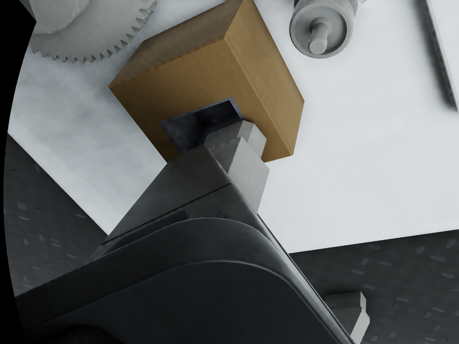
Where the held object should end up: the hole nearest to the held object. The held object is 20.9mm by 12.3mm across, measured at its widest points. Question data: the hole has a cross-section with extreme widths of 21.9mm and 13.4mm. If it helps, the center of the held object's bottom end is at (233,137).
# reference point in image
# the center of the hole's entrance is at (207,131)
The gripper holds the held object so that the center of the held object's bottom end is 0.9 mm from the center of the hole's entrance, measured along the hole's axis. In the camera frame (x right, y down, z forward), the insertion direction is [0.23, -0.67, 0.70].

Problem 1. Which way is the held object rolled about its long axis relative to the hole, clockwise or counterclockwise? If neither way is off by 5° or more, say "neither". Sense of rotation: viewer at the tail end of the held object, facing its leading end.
Counterclockwise

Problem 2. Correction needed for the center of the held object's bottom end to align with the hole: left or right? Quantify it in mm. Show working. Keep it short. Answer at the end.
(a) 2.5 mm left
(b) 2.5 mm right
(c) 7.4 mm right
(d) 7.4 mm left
Leading end at (233,137), hole at (207,131)
Gap along the axis ≈ 0.9 mm
Pushed straight in, it lands at (234,135)
Its miss has a component of 27.2 px right
Scale that way ≈ 3.67 px/mm
Offset = 27.2 / 3.67 = 7.4 mm
Answer: d

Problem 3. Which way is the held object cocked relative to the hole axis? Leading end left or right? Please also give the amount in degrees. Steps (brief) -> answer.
Leading end at (233,137)
10 mm back along its center line: (223,164)
If it were straight, that would be at (225,162)
The difference has a component of 0.3 px left
At about 3.91 px/mm, that's 0.3 / 3.91 = 0.1 mm
Its tail end leans asin(0.1 / 10) = 1° that way, so its leading end points right
Answer: 1° right

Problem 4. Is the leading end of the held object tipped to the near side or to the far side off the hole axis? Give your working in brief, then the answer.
If it were straight, the held object would be seen about 41° from end-on
It's seen about 46° from end-on
Its tail end leans 46 - 41 = 5° to the far side, so its leading end points to the near side
Answer: Near side

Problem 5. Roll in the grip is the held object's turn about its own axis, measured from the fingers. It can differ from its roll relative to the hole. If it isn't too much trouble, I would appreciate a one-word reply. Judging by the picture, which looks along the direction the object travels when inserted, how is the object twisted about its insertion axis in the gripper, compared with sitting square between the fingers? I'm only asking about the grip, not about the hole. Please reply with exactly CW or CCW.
CCW

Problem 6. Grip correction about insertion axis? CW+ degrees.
+6°
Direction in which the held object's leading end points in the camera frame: [0.27, -0.72, 0.64]
